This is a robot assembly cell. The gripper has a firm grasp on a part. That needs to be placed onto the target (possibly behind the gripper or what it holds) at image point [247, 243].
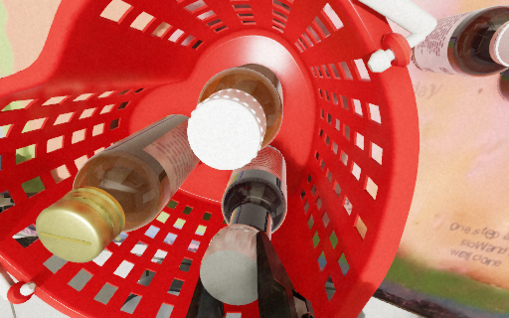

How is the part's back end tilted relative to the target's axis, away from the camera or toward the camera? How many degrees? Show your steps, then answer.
If it were straight, the part would be seen about 43° from end-on
It's seen about 39° from end-on
Its back end leans 43 - 39 = 4° toward the camera, so its leading end points away from the camera
=> Toward, 4 deg

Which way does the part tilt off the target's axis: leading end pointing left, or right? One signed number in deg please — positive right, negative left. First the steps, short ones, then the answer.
Leading end at x=241, y=249
20 mm back along its center line: x=232, y=277
If it were straight, that would be at x=235, y=280
The difference has a component of 3.1 px left
At about 2.19 px/mm, that's 3.1 / 2.19 = 1.4 mm
Its back end leans asin(1.4 / 20) = 4° that way, so its leading end points right
=> 4

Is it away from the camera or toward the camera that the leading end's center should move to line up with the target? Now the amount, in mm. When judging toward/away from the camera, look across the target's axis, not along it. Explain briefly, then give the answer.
Leading end at x=241, y=249, target at x=247, y=243
Gap along the axis ≈ 2.6 mm
Pushed straight on, it lands at x=242, y=246
Its miss has a component of 3.8 px away from the camera
Scale that way ≈ 1.47 px/mm
Offset = 3.8 / 1.47 = 2.6 mm
=> Toward, 2.6 mm

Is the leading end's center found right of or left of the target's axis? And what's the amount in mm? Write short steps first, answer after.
Leading end at x=241, y=249, target at x=247, y=243
Gap along the axis ≈ 2.6 mm
Pushed straight on, it lands at x=242, y=246
Its miss has a component of 4.7 px left
Scale that way ≈ 1.86 px/mm
Offset = 4.7 / 1.86 = 2.5 mm
=> Left, 2.5 mm
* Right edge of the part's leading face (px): x=270, y=256
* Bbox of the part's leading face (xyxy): [212, 223, 271, 274]
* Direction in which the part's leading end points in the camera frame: [0.16, -0.30, 0.94]
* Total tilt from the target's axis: 6 deg
